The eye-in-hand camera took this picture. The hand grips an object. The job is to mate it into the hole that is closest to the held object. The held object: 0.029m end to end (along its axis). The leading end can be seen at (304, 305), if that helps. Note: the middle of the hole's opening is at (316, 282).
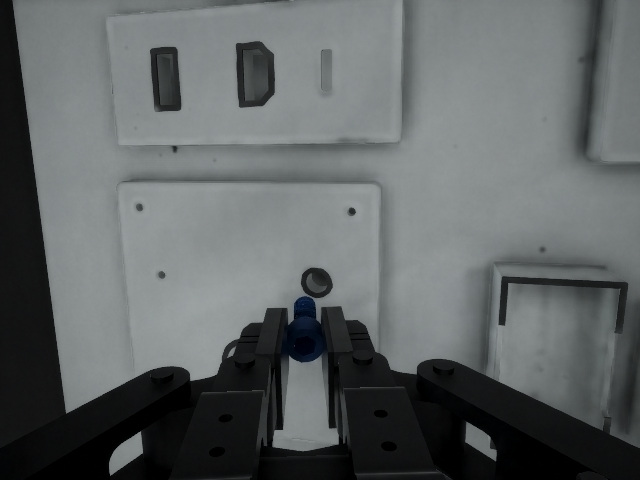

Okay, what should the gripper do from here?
Swing the object's tail end 14.4 degrees left and 7.7 degrees up in the image, pivoting on its leading end. Shift the object 2 mm right and 6 mm up in the image. Then guide it straight in.
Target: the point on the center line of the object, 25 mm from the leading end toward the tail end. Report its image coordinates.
(304, 340)
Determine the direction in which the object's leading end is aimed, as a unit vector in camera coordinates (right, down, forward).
[-0.03, -0.33, 0.94]
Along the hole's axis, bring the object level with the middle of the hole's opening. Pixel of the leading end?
(311, 296)
